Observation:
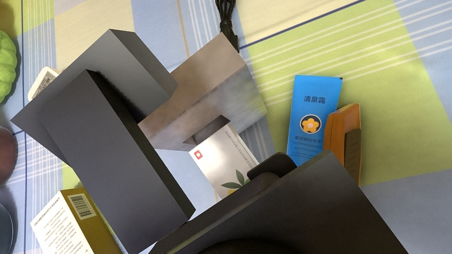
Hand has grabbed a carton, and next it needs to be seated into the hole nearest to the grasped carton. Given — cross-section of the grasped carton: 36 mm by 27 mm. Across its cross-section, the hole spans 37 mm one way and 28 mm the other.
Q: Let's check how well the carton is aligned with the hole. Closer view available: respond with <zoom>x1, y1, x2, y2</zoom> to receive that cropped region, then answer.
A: <zoom>160, 100, 270, 210</zoom>
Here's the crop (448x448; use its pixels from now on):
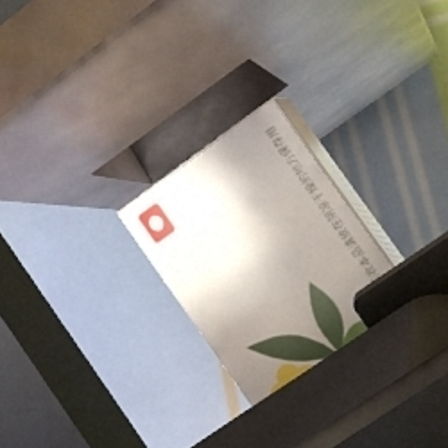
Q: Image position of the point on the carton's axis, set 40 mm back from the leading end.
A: (326, 319)
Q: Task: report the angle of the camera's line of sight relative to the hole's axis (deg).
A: 72°
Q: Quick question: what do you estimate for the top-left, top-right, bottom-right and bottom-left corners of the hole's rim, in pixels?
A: (89, 174), (248, 58), (289, 85), (151, 184)
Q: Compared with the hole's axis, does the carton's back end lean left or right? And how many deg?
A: Right, 4°
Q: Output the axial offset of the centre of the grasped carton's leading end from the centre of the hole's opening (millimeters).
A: 5 mm
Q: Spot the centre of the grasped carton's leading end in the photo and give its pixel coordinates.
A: (207, 150)
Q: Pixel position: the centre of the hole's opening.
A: (195, 127)
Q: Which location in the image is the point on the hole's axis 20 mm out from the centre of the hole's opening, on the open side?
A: (247, 212)
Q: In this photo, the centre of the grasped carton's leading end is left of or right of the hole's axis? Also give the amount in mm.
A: 0 mm
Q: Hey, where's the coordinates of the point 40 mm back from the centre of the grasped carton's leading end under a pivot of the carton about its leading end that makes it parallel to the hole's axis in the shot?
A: (317, 330)
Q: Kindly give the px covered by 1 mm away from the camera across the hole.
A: 1.6
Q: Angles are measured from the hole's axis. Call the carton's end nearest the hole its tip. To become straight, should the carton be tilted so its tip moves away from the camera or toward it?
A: It should be tilted so its tip moves away from the camera.
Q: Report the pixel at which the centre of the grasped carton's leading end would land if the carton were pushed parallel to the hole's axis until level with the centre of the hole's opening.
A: (193, 128)
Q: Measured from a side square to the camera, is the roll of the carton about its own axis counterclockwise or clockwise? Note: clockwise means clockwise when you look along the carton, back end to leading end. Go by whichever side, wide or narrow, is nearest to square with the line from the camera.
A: Counterclockwise
